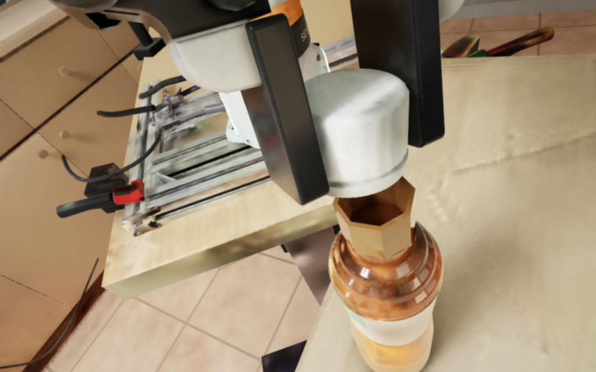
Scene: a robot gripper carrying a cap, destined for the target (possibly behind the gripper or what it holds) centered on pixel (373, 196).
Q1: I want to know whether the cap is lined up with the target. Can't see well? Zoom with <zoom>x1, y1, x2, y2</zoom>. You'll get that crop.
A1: <zoom>270, 80, 480, 290</zoom>
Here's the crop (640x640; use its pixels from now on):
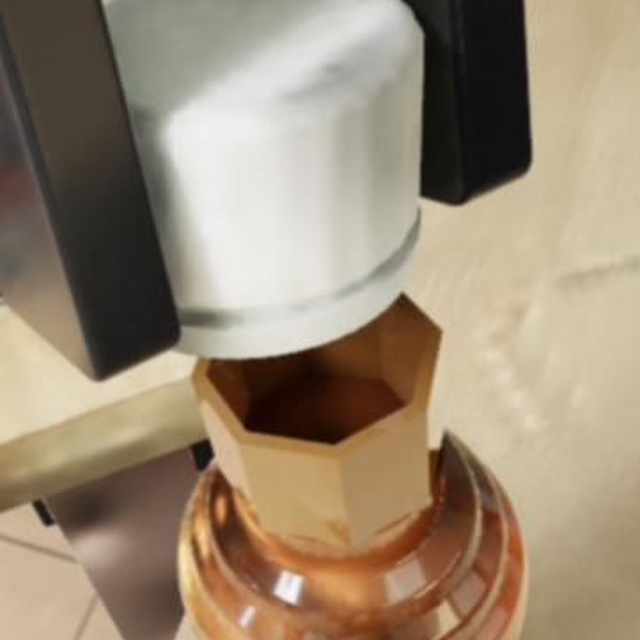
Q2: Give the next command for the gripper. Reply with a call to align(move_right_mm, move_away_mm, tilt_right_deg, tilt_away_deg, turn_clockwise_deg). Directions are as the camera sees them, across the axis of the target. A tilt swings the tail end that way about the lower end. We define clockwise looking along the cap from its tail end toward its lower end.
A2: align(4.6, -1.1, -7, -8, 0)
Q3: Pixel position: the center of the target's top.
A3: x=314, y=355
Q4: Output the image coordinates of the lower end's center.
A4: x=241, y=246
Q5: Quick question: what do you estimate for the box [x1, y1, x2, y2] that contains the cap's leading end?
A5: [76, 156, 417, 361]
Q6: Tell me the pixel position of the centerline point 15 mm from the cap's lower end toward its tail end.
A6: x=232, y=92
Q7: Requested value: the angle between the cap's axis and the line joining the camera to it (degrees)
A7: 53
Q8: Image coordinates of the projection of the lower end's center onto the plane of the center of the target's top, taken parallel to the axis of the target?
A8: x=265, y=354
